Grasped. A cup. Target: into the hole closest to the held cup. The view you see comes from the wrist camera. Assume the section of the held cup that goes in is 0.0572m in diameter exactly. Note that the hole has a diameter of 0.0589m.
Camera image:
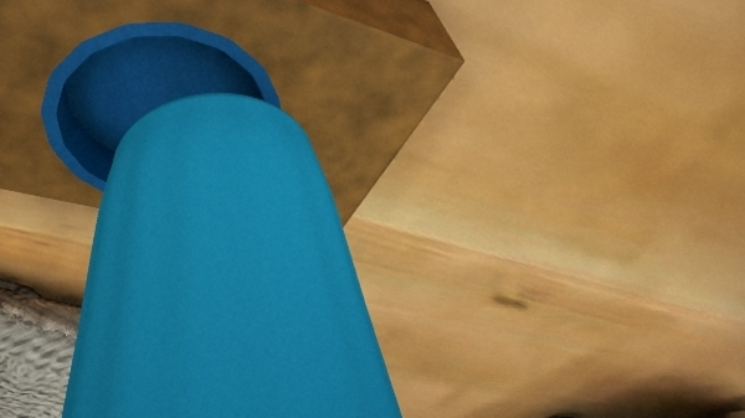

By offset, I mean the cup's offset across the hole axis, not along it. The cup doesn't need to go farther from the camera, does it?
No, it doesn't.
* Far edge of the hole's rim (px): (168, 197)
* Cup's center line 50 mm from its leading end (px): (226, 321)
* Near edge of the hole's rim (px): (161, 34)
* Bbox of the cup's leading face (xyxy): [120, 88, 304, 212]
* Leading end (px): (214, 157)
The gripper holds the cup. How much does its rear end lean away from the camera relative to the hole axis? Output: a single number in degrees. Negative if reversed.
6
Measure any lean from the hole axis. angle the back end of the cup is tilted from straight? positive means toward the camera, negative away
-6°
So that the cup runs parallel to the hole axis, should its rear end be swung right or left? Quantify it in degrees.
Left, 1°
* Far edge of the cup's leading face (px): (212, 212)
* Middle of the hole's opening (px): (165, 124)
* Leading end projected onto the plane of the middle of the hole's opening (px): (213, 129)
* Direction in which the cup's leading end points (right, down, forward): [-0.13, -0.73, 0.67]
